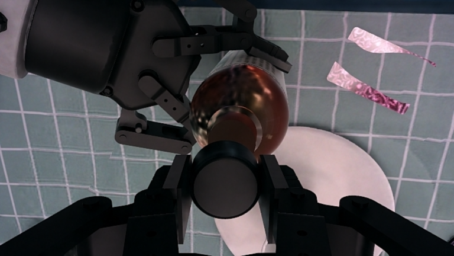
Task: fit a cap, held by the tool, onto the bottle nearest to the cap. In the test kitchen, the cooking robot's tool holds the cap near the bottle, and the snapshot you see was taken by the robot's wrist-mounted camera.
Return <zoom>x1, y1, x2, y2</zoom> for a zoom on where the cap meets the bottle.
<zoom>170, 90, 300, 220</zoom>
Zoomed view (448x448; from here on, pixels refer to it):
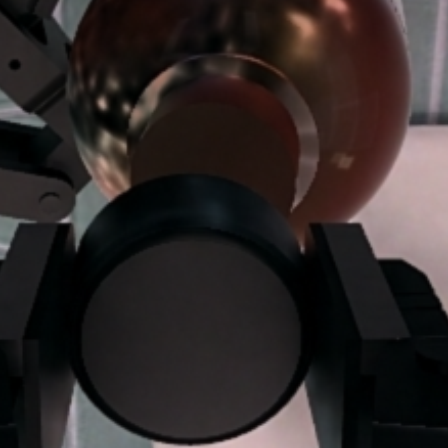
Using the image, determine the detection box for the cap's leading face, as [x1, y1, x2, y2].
[72, 173, 305, 384]
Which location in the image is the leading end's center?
(189, 281)
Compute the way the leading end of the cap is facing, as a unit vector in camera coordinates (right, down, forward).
[-0.02, -0.31, 0.95]
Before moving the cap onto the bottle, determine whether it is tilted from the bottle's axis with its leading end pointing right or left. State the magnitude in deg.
Left, 7°
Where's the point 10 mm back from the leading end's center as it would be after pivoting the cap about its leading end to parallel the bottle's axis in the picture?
(179, 318)
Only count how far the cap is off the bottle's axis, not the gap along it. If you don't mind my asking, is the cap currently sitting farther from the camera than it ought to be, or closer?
farther
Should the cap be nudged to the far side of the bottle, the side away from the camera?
No
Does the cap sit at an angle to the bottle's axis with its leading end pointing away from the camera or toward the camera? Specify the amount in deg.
Away, 3°
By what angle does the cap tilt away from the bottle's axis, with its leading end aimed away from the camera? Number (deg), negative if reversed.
3
